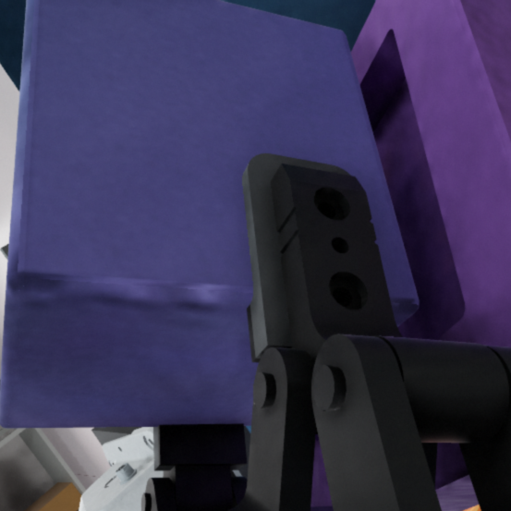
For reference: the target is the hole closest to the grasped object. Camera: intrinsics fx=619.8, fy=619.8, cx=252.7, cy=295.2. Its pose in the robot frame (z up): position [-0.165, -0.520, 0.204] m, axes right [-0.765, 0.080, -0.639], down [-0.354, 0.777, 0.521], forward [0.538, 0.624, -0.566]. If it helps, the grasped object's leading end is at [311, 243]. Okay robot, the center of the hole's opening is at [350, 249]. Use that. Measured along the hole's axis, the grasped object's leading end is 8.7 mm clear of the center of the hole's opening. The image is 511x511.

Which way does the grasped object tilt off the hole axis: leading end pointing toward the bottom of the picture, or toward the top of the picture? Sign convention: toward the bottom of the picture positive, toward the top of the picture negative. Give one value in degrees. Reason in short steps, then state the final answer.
Leading end at [311, 243]
50 mm back along its center line: [109, 222]
If it were straight, that would be at [107, 219]
The difference has a component of 2.1 px toward the bottom of the picture
At about 4.47 px/mm, that's 2.1 / 4.47 = 0.5 mm
Its tail end leans asin(0.5 / 50) = 1° that way, so its leading end points toward the top of the picture
=> -1
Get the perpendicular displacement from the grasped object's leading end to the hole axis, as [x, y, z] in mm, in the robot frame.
[-3.4, -2.0, 2.1]
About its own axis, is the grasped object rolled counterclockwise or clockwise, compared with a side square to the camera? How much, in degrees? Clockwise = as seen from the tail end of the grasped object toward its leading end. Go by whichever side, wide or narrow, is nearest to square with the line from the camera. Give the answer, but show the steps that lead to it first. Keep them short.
Across its leading end, its midline runs from [290, 133] to [338, 380]
Square to the camera, that would run from [328, 96] to [295, 385]
So it's rolled about 35° counterclockwise
=> 35° counterclockwise
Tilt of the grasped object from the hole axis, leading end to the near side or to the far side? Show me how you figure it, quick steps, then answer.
If it were straight, the grasped object would be seen about 70° from end-on
It's seen about 64° from end-on
Its tail end leans 70 - 64 = 6° to the near side, so its leading end points to the far side
=> far side
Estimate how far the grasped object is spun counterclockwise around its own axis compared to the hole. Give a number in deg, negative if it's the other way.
-1
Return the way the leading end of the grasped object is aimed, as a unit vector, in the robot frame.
[-0.54, 0.35, -0.77]
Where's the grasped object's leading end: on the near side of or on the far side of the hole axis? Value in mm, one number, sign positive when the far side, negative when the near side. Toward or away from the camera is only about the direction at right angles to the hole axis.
4.5
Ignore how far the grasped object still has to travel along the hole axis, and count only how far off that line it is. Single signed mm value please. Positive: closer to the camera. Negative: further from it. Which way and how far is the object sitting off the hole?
-4.5
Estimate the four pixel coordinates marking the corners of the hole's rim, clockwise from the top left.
[391, 24], [467, 313], [315, 442], [290, 215]
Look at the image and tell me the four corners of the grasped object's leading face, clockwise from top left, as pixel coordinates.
[350, 31], [428, 310], [278, 426], [246, 207]
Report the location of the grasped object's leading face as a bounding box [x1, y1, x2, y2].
[246, 31, 428, 426]
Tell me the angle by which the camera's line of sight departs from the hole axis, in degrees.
66
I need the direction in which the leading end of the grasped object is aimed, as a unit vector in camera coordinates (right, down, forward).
[0.93, 0.06, 0.37]
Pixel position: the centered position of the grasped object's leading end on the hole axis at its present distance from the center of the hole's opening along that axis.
[317, 245]
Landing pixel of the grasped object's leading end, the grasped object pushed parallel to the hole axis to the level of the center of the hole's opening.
[343, 247]
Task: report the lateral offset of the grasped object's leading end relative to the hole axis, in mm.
4.5
